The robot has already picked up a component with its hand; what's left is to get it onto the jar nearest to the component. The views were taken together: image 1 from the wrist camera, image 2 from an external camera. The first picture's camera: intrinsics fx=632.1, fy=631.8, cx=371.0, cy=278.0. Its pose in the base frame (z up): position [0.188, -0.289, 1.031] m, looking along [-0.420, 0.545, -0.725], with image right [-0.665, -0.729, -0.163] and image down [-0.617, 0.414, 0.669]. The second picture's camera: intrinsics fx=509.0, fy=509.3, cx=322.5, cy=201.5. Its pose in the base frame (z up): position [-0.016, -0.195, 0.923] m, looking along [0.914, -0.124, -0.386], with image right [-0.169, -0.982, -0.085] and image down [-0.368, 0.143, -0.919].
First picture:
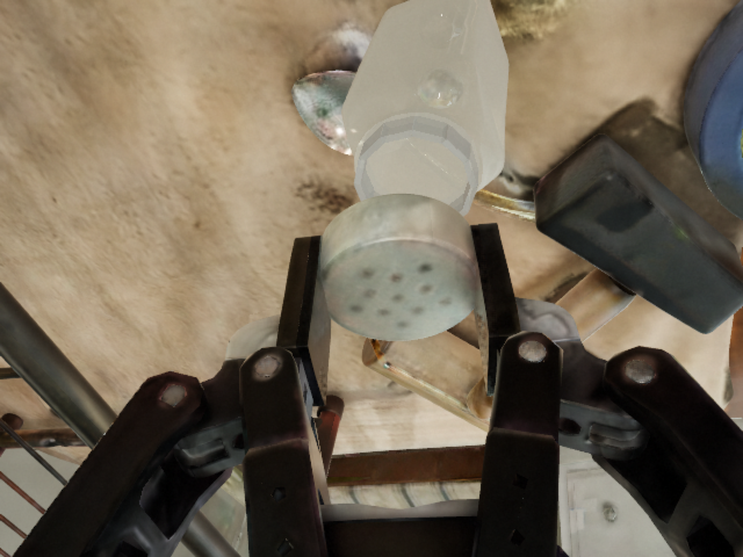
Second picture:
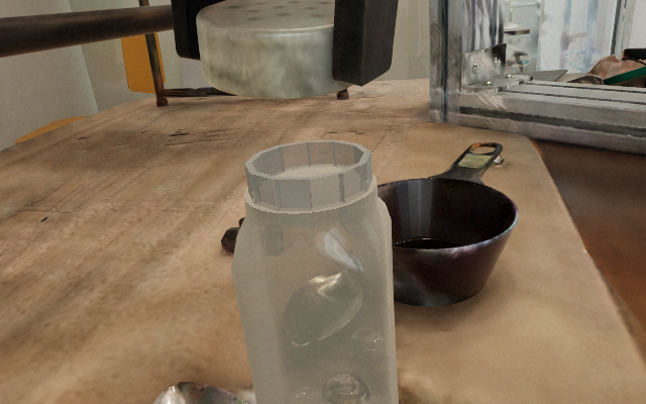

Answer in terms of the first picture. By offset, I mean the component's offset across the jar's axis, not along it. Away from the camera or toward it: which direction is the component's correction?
Toward the camera.
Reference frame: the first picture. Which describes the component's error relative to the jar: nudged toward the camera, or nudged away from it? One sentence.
It's nudged away from the camera.
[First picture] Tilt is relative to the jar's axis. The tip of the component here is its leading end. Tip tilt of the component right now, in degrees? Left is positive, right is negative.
+10°
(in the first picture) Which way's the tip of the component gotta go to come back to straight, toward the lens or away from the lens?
Away
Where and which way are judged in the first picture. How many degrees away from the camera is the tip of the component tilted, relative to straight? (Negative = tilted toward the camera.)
-4°
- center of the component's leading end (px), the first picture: (397, 250)
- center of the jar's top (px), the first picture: (414, 185)
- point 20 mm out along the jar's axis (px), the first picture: (405, 228)
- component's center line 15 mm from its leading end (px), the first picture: (398, 293)
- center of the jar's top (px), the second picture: (307, 157)
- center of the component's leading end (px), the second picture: (283, 73)
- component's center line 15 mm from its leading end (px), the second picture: (281, 12)
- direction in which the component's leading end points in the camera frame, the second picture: [-0.01, 0.85, 0.53]
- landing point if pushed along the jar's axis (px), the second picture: (293, 161)
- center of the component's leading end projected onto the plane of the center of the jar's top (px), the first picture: (407, 197)
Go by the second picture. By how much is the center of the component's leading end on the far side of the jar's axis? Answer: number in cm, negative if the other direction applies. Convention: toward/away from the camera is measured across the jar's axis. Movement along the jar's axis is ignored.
-0.2
